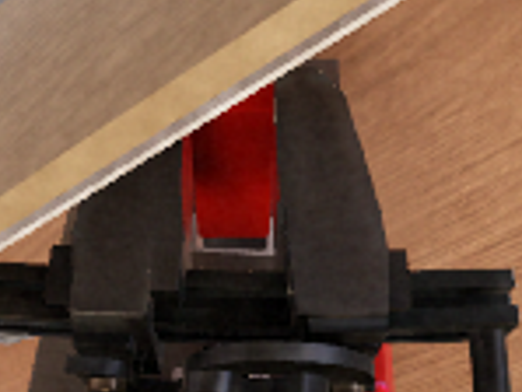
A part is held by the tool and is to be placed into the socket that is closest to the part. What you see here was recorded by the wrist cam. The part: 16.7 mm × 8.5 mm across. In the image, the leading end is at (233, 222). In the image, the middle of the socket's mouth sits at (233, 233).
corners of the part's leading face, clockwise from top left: (198, 207), (268, 207), (269, 238), (197, 238)
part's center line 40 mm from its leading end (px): (231, 120)
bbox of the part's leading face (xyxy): [197, 207, 269, 238]
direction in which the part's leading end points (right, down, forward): [0.05, 0.60, 0.80]
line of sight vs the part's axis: 29°
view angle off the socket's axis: 33°
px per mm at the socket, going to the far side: 3.3
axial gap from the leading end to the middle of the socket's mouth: 11 mm
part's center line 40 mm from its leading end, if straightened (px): (233, 107)
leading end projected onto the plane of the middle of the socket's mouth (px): (233, 247)
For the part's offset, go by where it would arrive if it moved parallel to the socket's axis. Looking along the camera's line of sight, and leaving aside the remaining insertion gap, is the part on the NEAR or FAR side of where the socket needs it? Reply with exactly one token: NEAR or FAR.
NEAR
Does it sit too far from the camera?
No.
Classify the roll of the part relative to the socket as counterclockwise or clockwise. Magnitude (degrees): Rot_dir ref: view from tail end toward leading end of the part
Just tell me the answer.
counterclockwise, 3°
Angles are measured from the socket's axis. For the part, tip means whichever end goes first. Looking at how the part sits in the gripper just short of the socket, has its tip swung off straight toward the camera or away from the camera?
Its tip has swung 5° away from the camera.
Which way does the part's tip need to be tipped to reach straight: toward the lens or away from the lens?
Toward the lens, by 5°.
